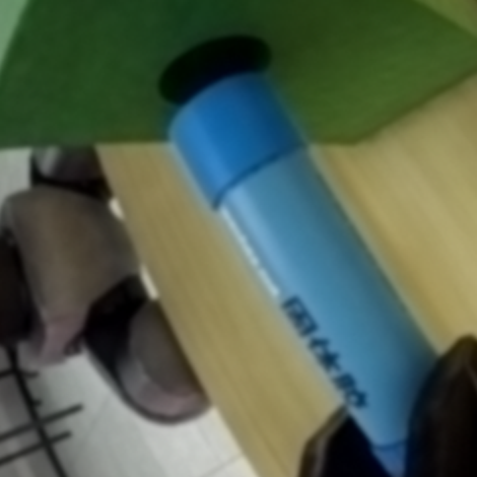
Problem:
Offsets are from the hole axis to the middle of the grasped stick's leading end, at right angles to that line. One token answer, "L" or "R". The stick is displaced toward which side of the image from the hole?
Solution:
L
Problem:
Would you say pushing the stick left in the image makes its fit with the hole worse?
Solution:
Yes
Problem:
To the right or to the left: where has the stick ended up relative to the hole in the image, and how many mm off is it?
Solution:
To the left, 1.9 mm
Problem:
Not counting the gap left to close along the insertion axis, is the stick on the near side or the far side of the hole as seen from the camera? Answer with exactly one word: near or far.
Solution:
far
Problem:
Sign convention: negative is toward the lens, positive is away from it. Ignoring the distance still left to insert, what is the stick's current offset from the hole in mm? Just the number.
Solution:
3.4
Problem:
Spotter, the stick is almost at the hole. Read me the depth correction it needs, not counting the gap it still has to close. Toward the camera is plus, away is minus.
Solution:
+3.4 mm
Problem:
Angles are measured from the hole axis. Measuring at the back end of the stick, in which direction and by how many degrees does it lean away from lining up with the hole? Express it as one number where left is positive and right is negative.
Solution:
-12°
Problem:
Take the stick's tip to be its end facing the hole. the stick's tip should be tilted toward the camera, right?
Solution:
no
